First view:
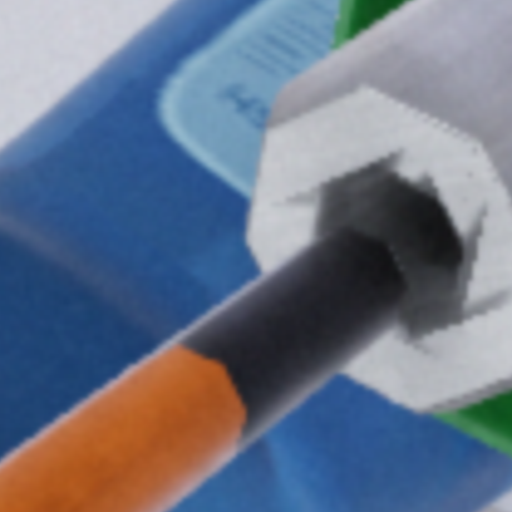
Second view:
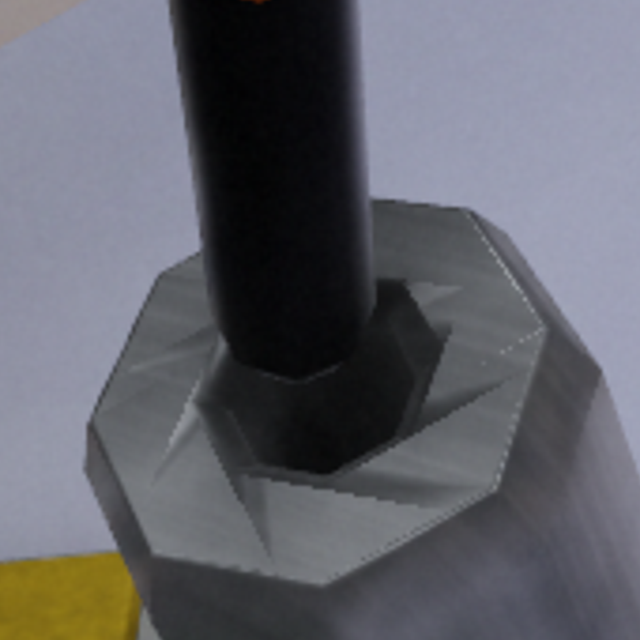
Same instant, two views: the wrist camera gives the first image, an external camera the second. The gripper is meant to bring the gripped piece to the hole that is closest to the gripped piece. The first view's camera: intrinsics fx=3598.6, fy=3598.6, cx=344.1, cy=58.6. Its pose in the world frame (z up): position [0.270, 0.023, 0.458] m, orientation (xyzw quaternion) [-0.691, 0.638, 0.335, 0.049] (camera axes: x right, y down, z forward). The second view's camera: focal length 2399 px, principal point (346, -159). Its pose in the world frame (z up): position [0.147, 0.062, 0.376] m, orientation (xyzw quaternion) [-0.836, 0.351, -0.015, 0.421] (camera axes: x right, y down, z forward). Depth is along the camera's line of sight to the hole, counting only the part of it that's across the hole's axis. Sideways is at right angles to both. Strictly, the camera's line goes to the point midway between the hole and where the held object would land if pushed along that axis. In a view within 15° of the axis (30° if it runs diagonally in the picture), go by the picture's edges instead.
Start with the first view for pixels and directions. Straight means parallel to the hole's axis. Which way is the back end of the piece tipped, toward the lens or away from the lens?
Toward the lens

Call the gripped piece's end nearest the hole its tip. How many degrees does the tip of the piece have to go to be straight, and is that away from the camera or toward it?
13°, toward the camera
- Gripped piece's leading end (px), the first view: (369, 270)
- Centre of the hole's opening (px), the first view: (389, 252)
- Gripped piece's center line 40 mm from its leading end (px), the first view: (87, 484)
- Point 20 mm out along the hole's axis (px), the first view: (215, 388)
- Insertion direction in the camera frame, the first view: [0.53, -0.36, 0.77]
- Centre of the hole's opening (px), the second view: (315, 373)
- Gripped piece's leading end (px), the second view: (296, 345)
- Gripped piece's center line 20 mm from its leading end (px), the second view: (269, 61)
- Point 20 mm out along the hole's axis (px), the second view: (182, 99)
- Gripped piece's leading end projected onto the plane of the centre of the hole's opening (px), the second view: (311, 375)
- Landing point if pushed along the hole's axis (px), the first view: (388, 255)
